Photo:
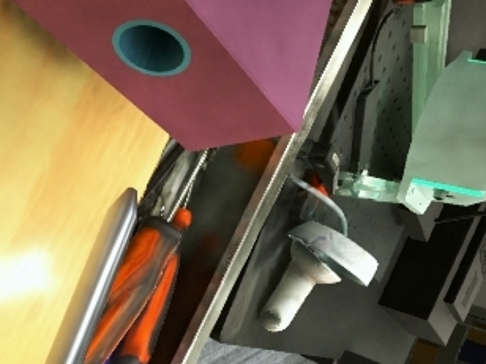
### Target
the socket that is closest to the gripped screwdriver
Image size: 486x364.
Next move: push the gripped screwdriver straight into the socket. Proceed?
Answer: No. Tilt the gripped screwdriver's tail end 5 degrees right and 11 degrees away from the camera, pivoting on its leading end. Shift the gripped screwdriver 0.003 m left. Then slide it straight in.
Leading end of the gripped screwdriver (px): [132, 190]
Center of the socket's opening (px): [151, 50]
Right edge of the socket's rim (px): [183, 60]
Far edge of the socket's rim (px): [146, 69]
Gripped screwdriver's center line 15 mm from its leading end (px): [93, 284]
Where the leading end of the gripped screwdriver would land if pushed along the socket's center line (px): [170, 60]
